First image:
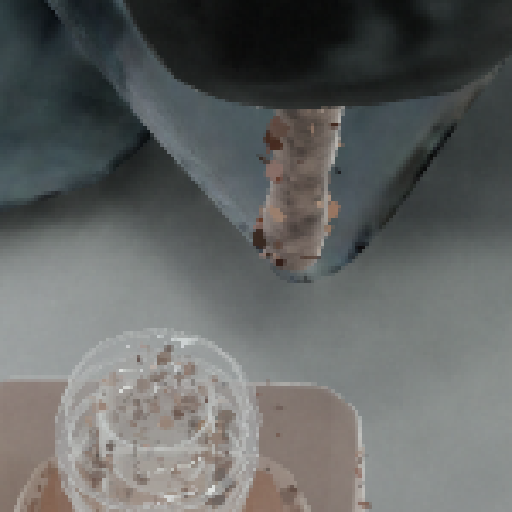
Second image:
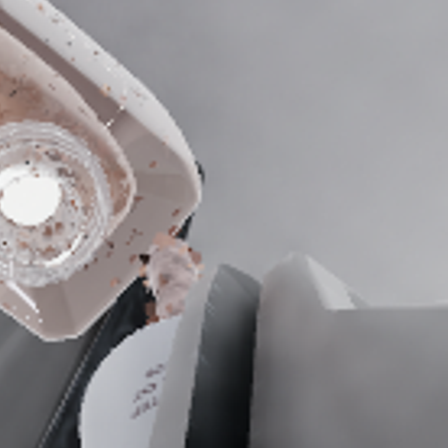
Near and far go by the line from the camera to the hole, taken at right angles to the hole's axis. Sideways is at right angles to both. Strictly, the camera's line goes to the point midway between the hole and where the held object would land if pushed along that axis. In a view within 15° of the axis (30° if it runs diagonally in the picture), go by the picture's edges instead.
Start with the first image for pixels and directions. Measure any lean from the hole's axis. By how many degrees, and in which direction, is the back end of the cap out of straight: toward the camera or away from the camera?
8°, toward the camera
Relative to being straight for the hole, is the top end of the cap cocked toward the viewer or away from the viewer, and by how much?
Toward the viewer, 8°
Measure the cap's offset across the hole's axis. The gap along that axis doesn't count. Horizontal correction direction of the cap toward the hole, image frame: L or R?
L
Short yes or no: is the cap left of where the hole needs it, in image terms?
No
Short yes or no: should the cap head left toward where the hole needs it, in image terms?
Yes
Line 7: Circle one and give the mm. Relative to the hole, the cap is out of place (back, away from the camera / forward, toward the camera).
Back, away from the camera, 5 mm
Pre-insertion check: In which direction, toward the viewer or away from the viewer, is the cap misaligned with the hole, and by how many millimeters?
Away from the viewer, 5 mm
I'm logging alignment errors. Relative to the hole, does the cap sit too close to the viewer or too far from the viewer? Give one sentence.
It sits too far from the viewer.
